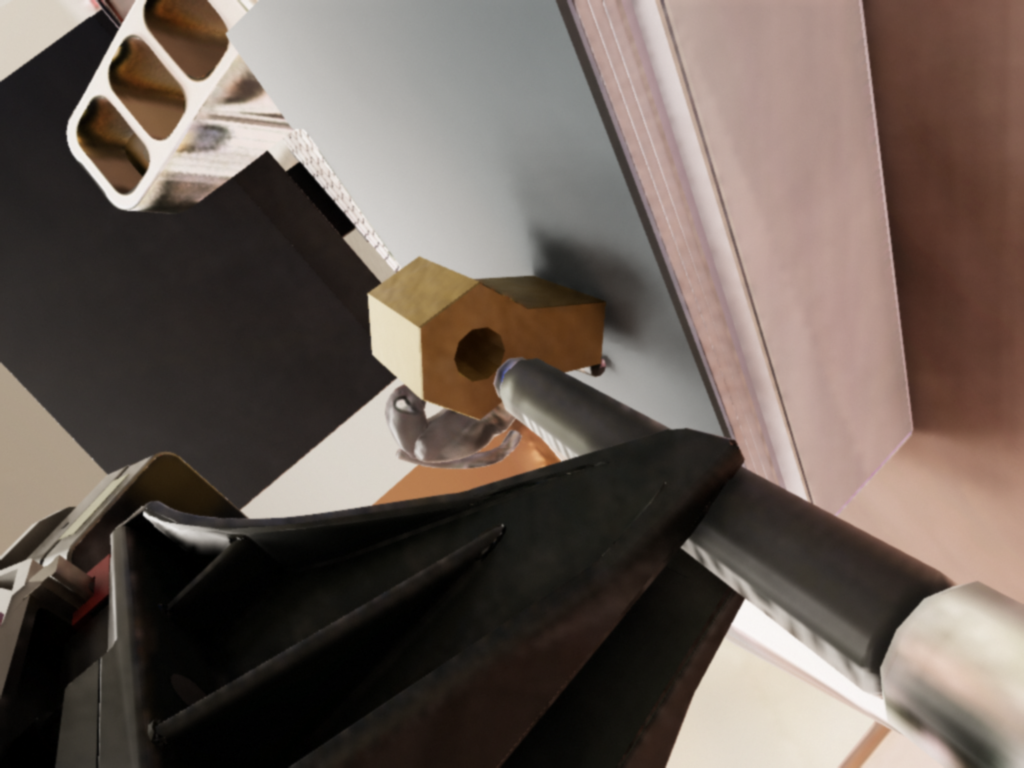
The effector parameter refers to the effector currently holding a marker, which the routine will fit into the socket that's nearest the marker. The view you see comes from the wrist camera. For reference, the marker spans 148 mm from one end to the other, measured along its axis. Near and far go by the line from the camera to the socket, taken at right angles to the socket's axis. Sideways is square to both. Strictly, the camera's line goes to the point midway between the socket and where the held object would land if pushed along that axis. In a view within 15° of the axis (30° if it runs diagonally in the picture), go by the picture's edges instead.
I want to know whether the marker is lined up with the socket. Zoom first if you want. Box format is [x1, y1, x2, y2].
[350, 230, 680, 560]
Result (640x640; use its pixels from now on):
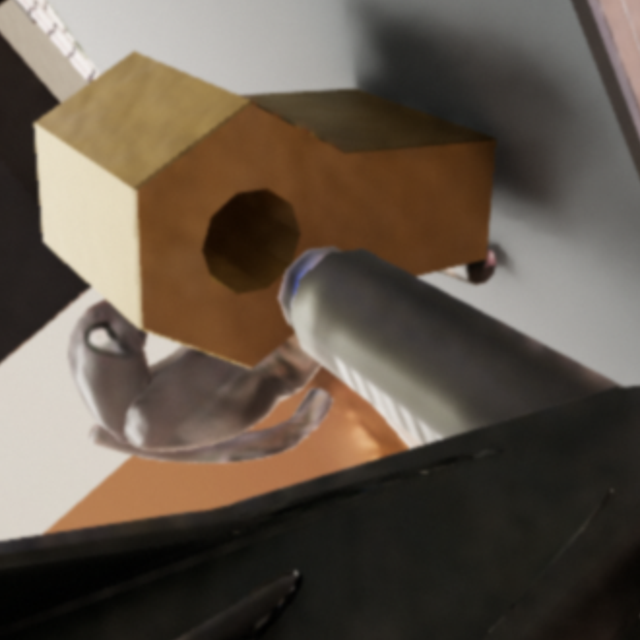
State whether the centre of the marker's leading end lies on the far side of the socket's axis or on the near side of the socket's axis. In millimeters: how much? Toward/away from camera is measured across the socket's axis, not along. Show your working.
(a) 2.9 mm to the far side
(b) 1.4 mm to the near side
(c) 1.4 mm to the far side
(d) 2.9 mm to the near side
Leading end at (318, 288), socket at (252, 241)
Gap along the axis ≈ 24.0 mm
Pushed straight in, it lands at (236, 236)
Its miss has a component of 16.3 px to the near side
Scale that way ≈ 5.59 px/mm
Offset = 16.3 / 5.59 = 2.9 mm
So: d
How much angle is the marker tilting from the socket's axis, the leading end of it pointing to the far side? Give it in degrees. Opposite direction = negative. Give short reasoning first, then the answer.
If it were straight, the marker would be seen about 37° from end-on
It's seen about 29° from end-on
Its rear end leans 37 - 29 = 8° to the near side, so its leading end points to the far side
So: 8
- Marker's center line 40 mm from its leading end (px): (473, 389)
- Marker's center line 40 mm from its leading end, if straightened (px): (510, 411)
